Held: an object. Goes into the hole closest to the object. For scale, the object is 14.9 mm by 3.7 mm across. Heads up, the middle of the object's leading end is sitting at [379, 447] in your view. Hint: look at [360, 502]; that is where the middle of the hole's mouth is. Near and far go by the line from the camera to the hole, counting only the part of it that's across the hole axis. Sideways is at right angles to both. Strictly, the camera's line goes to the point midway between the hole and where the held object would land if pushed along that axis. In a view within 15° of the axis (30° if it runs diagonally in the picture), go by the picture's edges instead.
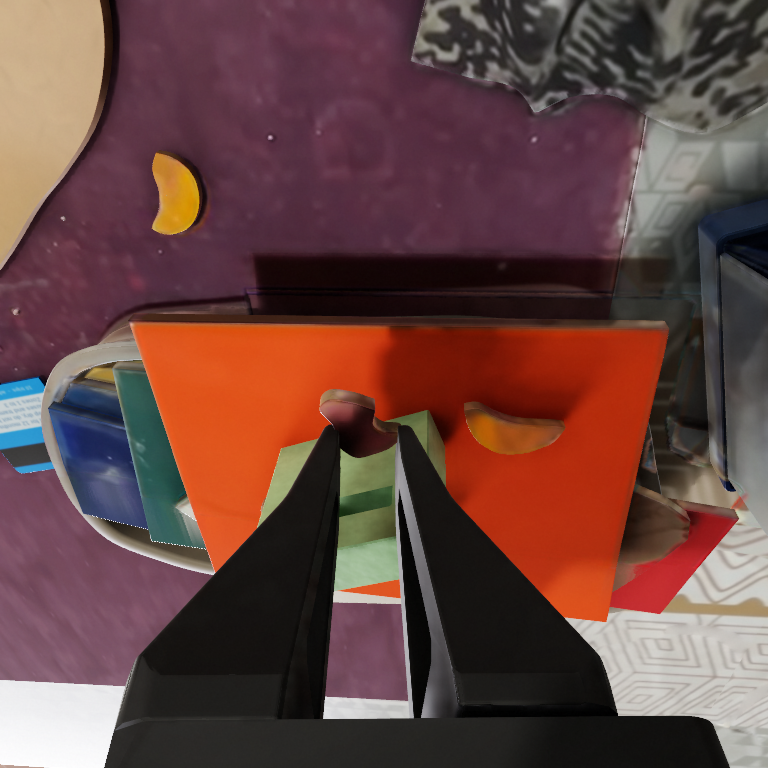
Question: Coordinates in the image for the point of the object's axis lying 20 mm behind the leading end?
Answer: [334, 398]
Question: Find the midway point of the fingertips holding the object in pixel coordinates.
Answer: [368, 443]
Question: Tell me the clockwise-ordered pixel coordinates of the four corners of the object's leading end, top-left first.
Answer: [358, 449], [401, 433], [401, 445], [357, 461]
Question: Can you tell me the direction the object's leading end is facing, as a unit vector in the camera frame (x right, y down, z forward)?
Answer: [0.49, 0.61, 0.63]
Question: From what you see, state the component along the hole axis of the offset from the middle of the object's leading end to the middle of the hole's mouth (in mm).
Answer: 21 mm
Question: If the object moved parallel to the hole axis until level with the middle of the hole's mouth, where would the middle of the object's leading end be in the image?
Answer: [409, 504]
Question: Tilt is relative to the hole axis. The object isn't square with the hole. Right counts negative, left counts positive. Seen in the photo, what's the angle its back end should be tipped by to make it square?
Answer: -11°
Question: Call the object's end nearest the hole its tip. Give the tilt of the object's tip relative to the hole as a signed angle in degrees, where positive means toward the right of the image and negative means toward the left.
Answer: +11°
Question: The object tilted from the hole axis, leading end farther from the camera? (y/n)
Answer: yes
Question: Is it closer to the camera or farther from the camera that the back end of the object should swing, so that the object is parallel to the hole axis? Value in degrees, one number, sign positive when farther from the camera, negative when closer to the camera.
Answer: 6
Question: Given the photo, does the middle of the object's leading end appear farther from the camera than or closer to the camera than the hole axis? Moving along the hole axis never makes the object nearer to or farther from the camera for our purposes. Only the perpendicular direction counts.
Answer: closer
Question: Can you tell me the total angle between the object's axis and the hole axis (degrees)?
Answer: 13 degrees
